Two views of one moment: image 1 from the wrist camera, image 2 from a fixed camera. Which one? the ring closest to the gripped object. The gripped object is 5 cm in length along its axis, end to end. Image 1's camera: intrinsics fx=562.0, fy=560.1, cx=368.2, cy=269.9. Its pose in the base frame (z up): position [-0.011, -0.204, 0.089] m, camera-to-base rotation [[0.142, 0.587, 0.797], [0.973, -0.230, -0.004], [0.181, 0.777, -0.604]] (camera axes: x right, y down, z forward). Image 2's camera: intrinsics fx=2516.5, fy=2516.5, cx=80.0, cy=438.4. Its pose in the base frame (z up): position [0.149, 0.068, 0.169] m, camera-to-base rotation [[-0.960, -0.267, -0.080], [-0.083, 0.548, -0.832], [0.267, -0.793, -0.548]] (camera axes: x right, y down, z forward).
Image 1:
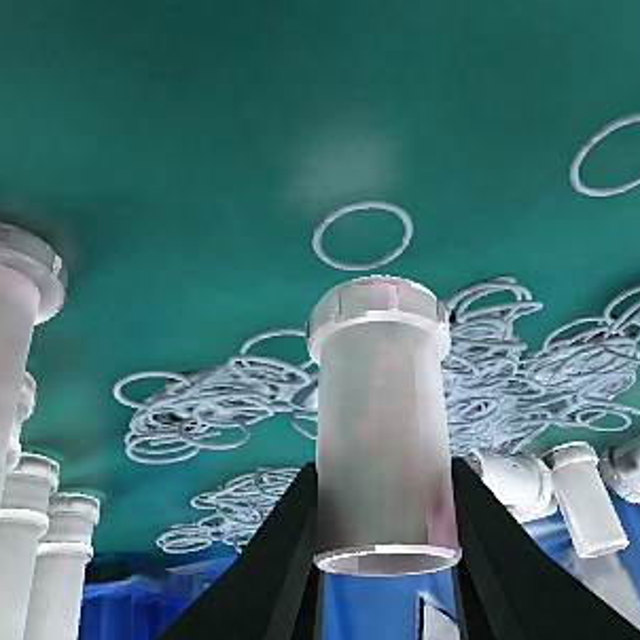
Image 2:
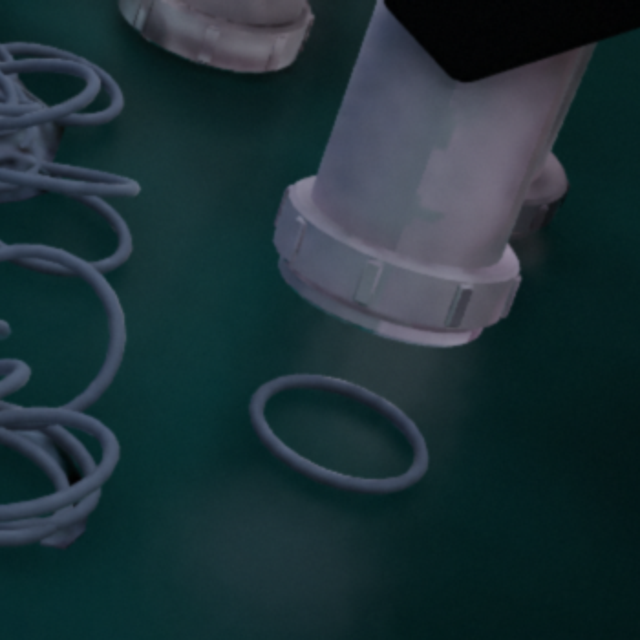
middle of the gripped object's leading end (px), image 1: (377, 309)
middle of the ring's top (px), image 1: (363, 239)
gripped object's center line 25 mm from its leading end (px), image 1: (381, 418)
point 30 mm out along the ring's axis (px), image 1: (389, 347)
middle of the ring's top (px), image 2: (341, 427)
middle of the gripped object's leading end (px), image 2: (378, 299)
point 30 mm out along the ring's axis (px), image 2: (420, 232)
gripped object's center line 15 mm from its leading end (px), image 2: (418, 190)
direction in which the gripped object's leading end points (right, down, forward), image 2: [-0.28, 0.87, 0.41]
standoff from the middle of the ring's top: 19 mm
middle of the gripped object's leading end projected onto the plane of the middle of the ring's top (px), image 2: (329, 422)
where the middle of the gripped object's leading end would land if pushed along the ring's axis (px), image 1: (362, 244)
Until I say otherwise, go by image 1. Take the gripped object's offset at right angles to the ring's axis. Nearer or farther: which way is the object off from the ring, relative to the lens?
Farther
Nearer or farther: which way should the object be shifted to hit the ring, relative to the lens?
Nearer
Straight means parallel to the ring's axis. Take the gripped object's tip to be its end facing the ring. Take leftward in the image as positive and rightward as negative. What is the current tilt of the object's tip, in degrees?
-9°
